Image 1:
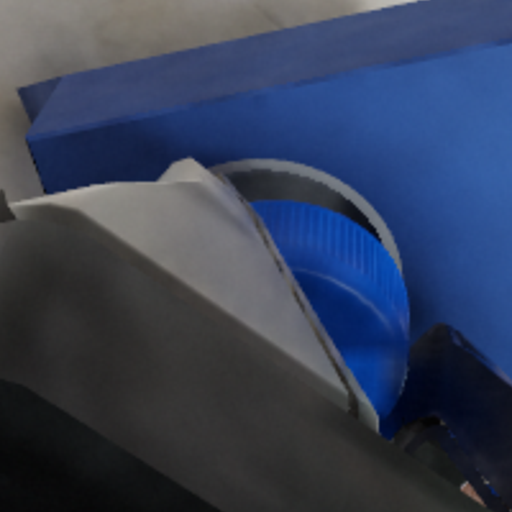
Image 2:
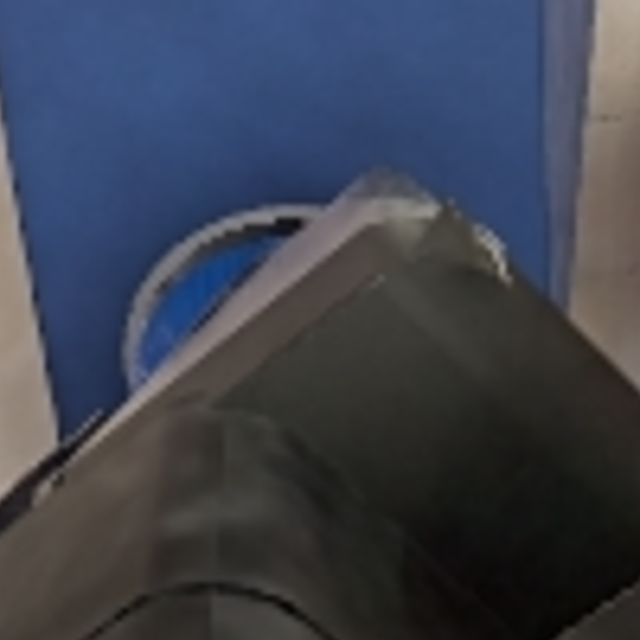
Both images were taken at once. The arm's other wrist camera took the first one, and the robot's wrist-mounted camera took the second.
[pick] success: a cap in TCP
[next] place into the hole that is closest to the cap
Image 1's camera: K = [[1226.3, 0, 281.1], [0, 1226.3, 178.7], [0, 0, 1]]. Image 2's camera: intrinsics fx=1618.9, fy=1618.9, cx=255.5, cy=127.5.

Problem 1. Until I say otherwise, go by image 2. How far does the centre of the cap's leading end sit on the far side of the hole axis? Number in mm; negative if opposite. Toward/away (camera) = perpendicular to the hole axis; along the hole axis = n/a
-2.3
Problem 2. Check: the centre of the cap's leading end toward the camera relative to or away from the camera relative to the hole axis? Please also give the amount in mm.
toward, 2.3 mm
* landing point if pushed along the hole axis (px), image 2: (297, 339)
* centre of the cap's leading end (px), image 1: (280, 311)
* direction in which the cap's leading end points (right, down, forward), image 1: [0.05, -0.46, 0.89]
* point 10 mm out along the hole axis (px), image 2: (295, 420)
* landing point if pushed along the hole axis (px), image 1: (284, 280)
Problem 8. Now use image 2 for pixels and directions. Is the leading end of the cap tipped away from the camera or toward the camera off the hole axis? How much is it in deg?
away, 1.0 degrees
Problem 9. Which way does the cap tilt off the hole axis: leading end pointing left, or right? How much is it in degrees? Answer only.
left, 1.7 degrees
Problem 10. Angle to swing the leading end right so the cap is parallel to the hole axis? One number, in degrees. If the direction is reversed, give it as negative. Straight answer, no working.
1.7
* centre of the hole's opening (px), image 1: (266, 282)
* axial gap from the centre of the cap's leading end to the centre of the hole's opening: 6.9 mm
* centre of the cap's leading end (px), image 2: (296, 380)
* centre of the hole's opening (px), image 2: (296, 359)
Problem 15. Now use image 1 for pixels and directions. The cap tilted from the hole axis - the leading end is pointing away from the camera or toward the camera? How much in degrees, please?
toward, 1.3 degrees
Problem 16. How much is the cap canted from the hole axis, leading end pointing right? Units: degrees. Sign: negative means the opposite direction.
-1.4
